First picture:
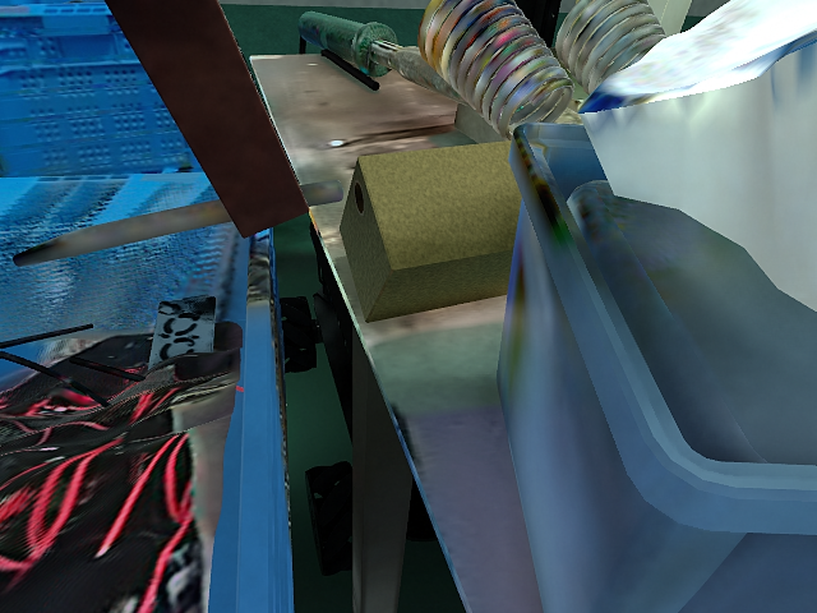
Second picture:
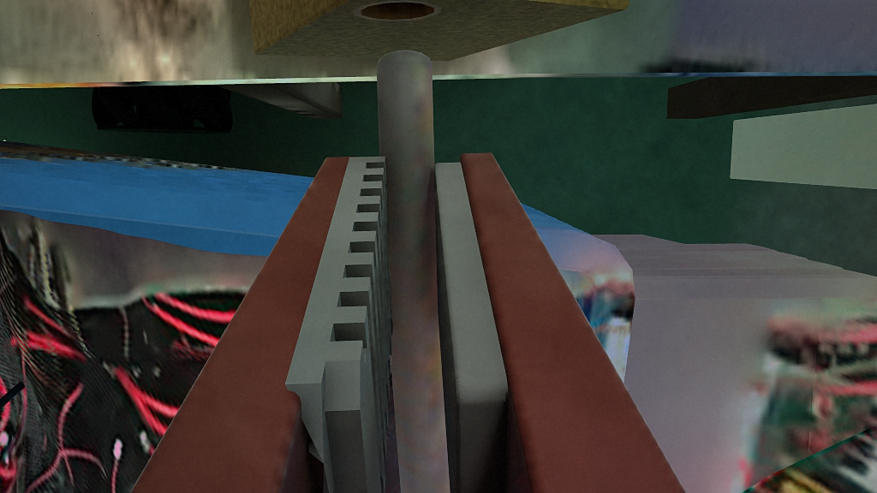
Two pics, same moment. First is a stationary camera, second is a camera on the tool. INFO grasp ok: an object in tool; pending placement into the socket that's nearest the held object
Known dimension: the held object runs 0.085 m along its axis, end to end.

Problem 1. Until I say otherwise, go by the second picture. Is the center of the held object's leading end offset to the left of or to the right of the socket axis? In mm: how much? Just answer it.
0.3 mm right

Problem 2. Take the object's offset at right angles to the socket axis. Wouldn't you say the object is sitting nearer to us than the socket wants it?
Yes

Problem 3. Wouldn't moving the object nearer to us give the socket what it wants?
No

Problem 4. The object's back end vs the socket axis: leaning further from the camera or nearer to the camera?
Further

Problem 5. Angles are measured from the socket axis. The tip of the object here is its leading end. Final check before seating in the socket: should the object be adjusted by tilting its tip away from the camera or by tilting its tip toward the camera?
It should be adjusted by tilting its tip 5.0° away from the camera.

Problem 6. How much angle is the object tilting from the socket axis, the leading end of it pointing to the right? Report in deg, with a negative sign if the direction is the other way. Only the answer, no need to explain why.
+0.4

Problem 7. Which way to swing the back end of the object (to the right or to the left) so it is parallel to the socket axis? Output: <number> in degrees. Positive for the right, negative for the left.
+0.4
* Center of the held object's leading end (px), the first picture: (342, 189)
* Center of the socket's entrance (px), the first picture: (359, 198)
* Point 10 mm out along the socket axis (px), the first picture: (326, 202)
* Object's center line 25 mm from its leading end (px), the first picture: (255, 206)
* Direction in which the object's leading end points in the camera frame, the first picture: [0.94, -0.24, 0.25]
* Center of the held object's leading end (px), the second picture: (403, 50)
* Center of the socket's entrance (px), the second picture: (398, 11)
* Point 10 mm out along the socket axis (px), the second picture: (403, 98)
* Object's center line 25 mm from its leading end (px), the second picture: (415, 264)
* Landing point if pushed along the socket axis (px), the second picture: (400, 3)
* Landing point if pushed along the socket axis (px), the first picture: (359, 187)
